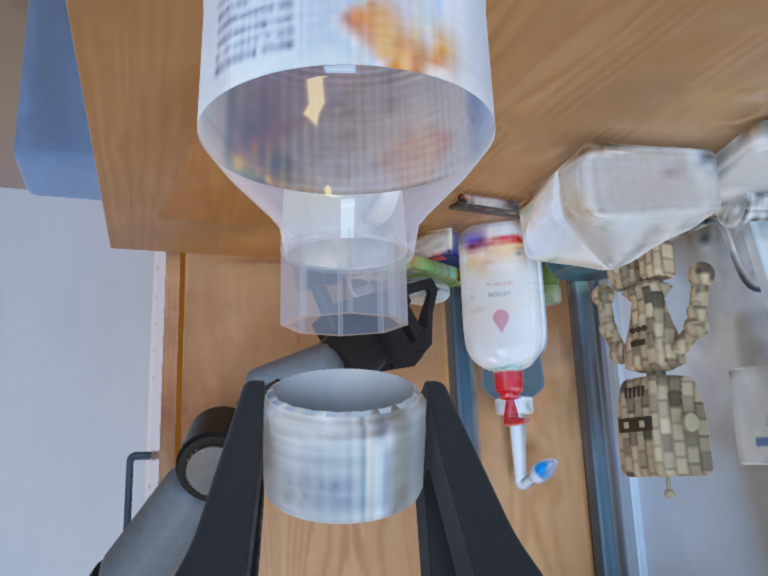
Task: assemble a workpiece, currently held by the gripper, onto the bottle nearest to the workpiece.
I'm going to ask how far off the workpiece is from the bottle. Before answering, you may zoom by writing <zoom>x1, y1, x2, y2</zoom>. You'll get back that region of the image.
<zoom>150, 280, 440, 570</zoom>
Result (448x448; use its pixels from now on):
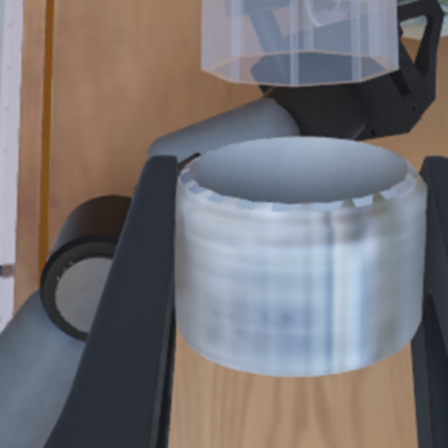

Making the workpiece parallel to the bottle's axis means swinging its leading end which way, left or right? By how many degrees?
Left, 0.7°

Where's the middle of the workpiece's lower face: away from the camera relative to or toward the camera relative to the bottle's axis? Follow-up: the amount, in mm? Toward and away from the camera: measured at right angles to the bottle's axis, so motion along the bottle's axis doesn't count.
Toward, 6 mm

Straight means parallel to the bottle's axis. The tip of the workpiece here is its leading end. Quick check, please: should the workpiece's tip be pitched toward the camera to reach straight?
No

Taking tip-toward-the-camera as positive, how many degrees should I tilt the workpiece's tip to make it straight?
-23.7 degrees
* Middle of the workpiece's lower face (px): (299, 166)
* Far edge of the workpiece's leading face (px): (299, 134)
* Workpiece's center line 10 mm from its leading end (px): (299, 249)
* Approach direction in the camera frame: [-0.03, -0.97, 0.24]
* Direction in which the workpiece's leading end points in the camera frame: [0.01, -0.99, -0.17]
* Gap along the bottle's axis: 13 mm
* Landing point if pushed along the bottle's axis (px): (298, 60)
